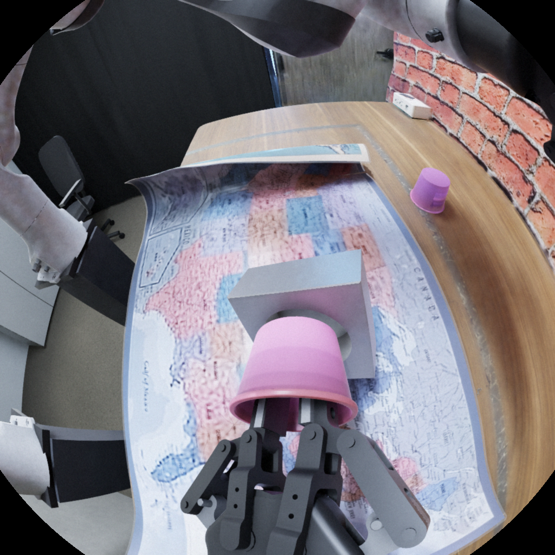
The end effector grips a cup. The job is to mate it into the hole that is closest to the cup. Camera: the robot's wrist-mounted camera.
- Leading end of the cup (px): [296, 342]
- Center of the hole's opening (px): [305, 343]
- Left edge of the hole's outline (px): [262, 329]
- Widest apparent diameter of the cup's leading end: 82 px
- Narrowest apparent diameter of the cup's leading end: 47 px
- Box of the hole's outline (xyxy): [262, 308, 351, 369]
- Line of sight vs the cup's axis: 54.8°
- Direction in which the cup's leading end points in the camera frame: [0.08, -0.63, 0.78]
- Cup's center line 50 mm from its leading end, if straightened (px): [273, 407]
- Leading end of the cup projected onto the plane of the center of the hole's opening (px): [298, 335]
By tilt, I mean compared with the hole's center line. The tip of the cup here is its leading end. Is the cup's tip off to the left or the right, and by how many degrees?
The left, 13.5°
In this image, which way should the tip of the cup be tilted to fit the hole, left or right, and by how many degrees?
Right, 13.5 degrees
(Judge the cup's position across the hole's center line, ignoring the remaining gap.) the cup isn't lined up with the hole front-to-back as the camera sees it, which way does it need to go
back, away from the camera
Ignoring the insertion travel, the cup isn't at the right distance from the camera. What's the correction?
Move it farther from the camera.
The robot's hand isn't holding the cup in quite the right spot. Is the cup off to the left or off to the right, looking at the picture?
It's off to the left.
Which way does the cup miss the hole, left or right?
left
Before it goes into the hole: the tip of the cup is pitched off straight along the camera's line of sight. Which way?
Toward the lens
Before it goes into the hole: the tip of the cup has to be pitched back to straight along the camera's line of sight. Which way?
Away from the lens
